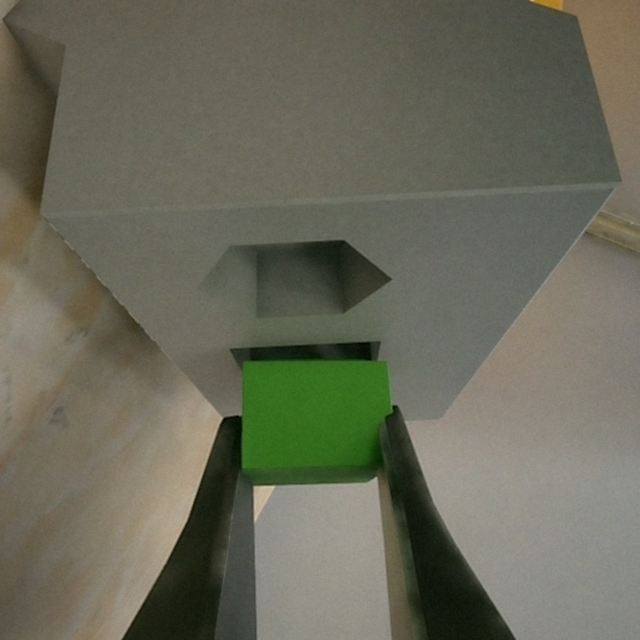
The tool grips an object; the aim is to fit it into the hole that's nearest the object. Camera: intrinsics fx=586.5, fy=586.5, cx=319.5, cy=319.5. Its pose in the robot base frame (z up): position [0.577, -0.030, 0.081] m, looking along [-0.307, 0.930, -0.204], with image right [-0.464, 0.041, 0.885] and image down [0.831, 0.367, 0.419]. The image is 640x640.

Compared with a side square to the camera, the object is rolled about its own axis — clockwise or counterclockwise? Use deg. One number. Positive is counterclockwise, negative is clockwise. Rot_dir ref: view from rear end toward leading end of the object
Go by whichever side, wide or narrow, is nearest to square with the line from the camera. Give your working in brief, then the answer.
Across its leading end, its midline runs from (253, 375) to (362, 375)
Square to the camera, that would run from (254, 377) to (363, 373)
So it's rolled about 6° clockwise
So: -6

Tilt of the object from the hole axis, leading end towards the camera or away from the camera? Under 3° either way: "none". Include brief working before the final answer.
If it were straight, the object would be seen about 74° from end-on
It's seen about 73° from end-on
Its rear end leans 74 - 73 = 1° towards the camera, so its leading end points away from the camera
So: none

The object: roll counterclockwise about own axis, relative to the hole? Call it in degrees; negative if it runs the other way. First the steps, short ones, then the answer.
Across its leading end, its midline runs from (253, 375) to (362, 375)
Matched to the hole, that would run from (254, 378) to (363, 372)
So it's rolled about 9° clockwise
So: -9

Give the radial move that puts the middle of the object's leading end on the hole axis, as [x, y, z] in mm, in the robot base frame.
[0.0, 1.6, 0.0]

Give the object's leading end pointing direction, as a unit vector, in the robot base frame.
[-0.86, 0.01, -0.50]

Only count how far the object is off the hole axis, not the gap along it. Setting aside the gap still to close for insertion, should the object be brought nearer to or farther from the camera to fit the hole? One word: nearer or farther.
farther

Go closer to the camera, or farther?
Farther.

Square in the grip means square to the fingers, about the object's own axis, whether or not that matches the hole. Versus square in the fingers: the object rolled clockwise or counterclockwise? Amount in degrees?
9° clockwise

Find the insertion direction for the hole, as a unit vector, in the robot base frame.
[-0.87, 0.00, -0.50]

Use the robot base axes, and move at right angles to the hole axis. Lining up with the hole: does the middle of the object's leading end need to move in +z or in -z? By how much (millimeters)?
0.0 mm
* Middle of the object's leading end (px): (308, 375)
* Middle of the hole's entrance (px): (308, 366)
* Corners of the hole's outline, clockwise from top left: (228, 348), (381, 340), (373, 381), (250, 387)
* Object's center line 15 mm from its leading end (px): (311, 437)
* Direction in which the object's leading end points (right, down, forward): [-0.04, -0.93, 0.38]
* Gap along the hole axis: 2.6 mm
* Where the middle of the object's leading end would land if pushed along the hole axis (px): (308, 364)
